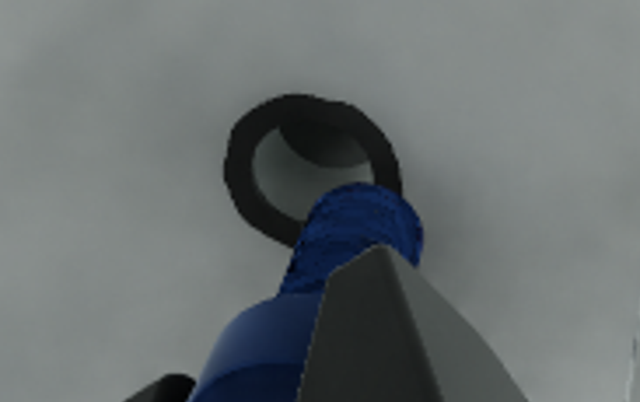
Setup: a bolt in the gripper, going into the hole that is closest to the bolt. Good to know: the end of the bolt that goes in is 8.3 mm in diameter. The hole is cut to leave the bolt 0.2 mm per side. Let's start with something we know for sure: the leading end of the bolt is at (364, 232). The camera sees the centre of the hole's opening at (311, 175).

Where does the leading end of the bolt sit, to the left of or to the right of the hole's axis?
right

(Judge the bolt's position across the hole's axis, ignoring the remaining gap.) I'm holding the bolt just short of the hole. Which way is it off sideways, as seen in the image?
Right.

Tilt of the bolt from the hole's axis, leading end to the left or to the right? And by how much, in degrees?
1° right

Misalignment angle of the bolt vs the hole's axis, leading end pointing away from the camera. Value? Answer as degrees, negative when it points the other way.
2

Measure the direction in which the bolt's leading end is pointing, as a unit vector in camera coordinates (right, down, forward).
[0.16, -0.43, 0.89]

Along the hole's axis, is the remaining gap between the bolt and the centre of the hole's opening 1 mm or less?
no

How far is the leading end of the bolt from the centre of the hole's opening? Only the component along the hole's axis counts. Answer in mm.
4.5 mm

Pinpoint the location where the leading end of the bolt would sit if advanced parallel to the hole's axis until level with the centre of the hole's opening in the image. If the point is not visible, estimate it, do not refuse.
(374, 202)

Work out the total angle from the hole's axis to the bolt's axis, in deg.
2
